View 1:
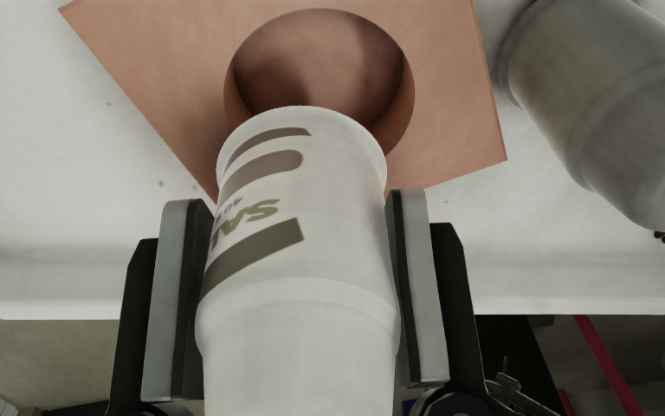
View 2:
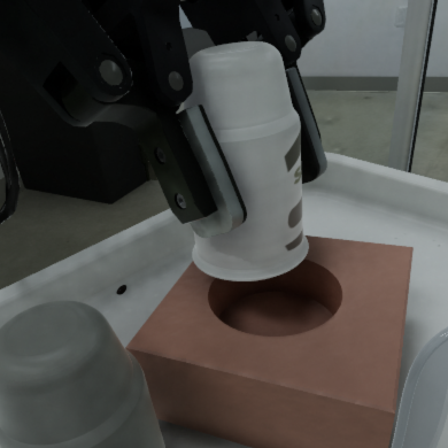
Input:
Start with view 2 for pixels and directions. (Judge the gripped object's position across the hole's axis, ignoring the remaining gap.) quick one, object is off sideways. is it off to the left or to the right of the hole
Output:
to the left
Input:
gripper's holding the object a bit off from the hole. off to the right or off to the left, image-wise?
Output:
to the left
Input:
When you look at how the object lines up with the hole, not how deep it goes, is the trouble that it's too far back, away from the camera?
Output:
Yes
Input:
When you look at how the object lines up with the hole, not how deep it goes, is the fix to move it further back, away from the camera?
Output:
No
